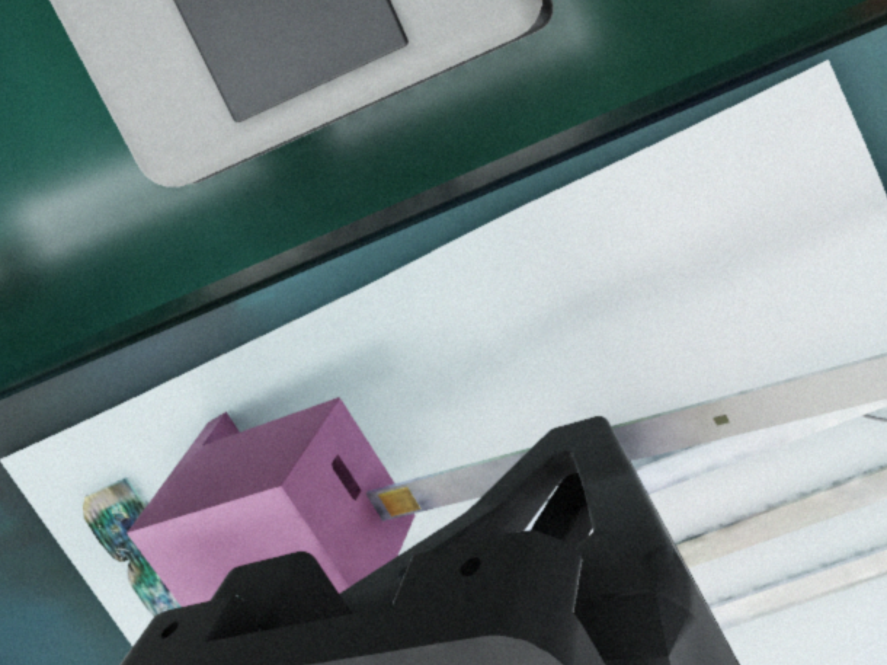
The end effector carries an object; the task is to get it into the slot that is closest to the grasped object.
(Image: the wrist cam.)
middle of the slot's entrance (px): [346, 477]
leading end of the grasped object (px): [375, 506]
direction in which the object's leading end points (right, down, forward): [-0.82, 0.37, 0.44]
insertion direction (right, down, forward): [-0.82, 0.38, 0.43]
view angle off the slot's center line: 52°

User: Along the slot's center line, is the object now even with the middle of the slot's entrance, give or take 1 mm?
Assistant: yes
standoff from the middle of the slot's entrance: 0 mm
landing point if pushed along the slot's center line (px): [373, 506]

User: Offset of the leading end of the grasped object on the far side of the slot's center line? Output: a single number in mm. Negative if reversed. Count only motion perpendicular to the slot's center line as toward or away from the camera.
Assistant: 9

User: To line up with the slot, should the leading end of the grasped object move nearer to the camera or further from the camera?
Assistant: nearer

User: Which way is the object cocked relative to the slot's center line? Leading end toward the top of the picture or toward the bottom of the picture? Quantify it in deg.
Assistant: up, 1°

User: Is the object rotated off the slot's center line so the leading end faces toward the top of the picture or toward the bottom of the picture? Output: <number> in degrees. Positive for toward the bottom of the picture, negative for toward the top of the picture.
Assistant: -1

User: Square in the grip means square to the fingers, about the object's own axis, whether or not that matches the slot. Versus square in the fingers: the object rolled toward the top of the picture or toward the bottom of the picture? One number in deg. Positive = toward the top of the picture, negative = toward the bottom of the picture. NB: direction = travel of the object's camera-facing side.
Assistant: 1
